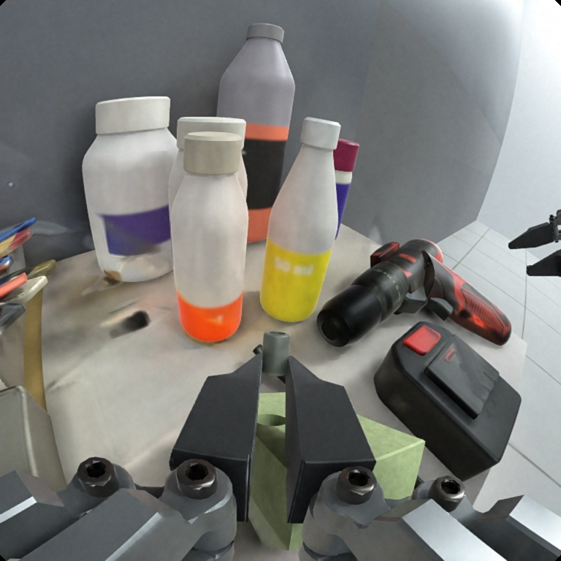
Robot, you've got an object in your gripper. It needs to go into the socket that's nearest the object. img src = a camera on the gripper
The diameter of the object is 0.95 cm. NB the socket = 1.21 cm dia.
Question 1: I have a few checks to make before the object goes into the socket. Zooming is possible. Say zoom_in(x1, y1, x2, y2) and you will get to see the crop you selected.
zoom_in(180, 310, 320, 450)
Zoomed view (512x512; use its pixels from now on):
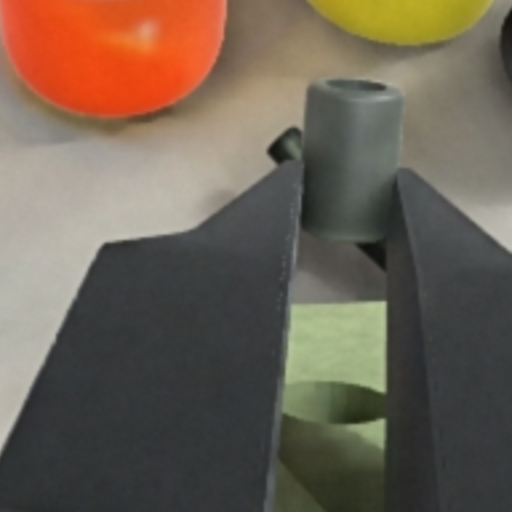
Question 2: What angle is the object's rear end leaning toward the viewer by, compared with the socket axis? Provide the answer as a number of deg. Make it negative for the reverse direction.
9
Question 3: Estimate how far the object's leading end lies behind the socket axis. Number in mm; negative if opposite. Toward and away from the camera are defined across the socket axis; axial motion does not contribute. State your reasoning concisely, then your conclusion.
Leading end at (343, 229), socket at (331, 401)
Gap along the axis ≈ 16.5 mm
Pushed straight in, it lands at (331, 384)
Its miss has a component of 16.9 px away from the viewer
Scale that way ≈ 3.35 px/mm
Offset = 16.9 / 3.35 = 5.0 mm
Final answer: 5.0
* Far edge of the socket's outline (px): (333, 381)
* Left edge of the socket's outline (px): (268, 396)
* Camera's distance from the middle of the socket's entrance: 9.9 cm
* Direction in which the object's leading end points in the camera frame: [-0.09, 1.00, -0.01]
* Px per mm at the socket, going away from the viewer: 3.5
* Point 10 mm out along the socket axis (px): (339, 304)
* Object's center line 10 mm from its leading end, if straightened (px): (351, 129)
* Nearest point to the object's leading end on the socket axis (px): (344, 238)
